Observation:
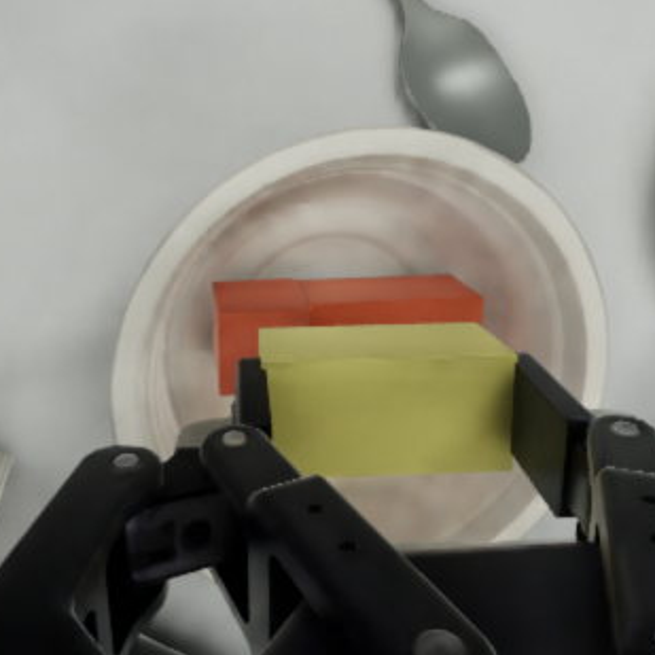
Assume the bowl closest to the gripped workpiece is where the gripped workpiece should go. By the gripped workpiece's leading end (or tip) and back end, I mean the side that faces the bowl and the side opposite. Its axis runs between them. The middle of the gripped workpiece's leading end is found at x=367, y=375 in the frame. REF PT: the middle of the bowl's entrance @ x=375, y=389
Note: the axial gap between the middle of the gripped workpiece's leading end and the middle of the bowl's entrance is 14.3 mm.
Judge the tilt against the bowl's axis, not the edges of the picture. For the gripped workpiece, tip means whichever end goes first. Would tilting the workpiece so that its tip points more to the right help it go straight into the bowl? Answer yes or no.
no
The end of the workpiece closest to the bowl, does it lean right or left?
It leans right.
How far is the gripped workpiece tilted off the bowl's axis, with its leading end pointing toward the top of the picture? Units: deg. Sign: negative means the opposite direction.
-2
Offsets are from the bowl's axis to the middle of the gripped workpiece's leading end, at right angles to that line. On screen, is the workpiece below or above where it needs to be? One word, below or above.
above
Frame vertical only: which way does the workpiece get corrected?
Toward the bottom
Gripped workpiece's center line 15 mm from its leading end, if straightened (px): x=385, y=397
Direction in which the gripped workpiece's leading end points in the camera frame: [-0.05, -0.18, 0.98]
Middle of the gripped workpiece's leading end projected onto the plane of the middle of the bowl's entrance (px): x=352, y=358
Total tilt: 7°
